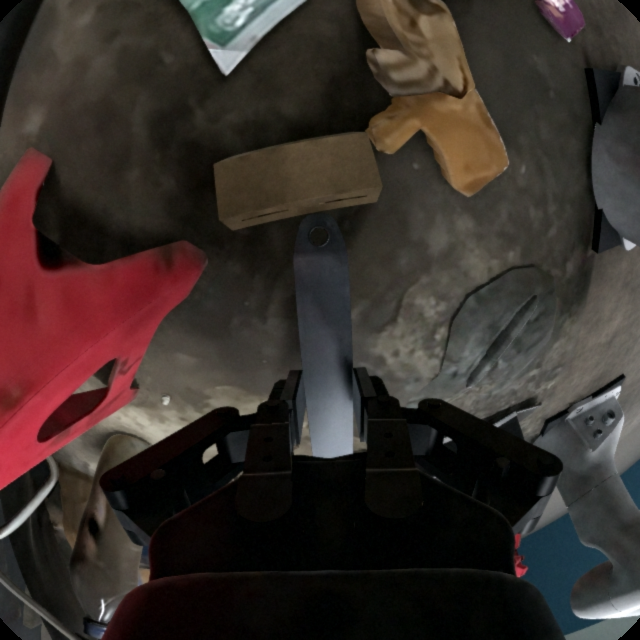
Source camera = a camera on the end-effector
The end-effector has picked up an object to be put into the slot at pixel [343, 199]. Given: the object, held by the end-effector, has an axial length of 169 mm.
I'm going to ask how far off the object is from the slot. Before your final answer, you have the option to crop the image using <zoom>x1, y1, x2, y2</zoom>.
<zoom>200, 160, 420, 380</zoom>
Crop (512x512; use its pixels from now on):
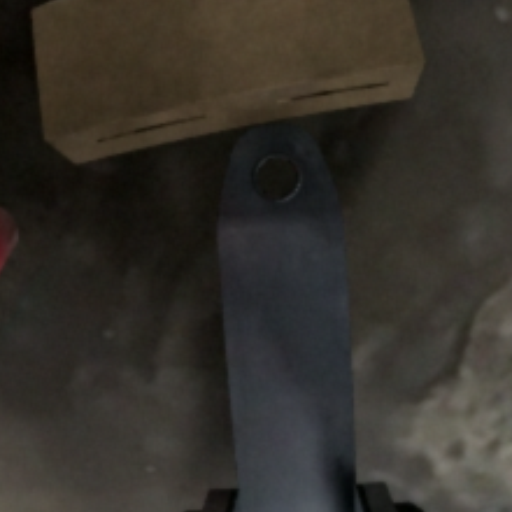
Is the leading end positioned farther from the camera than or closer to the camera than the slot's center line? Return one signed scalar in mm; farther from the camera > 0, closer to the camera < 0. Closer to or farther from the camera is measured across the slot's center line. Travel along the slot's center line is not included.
3
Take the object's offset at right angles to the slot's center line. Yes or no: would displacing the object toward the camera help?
Yes
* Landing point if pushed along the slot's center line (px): (270, 109)
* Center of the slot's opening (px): (333, 91)
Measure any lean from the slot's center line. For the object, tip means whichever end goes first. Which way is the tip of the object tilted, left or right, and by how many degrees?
Right, 8 degrees
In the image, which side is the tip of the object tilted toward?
Right
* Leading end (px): (273, 123)
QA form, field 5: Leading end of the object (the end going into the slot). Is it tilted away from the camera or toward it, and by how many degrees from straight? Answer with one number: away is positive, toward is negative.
-10°
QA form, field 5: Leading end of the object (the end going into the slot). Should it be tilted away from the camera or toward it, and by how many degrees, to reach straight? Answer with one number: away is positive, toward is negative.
10°
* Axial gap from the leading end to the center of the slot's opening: 3 mm
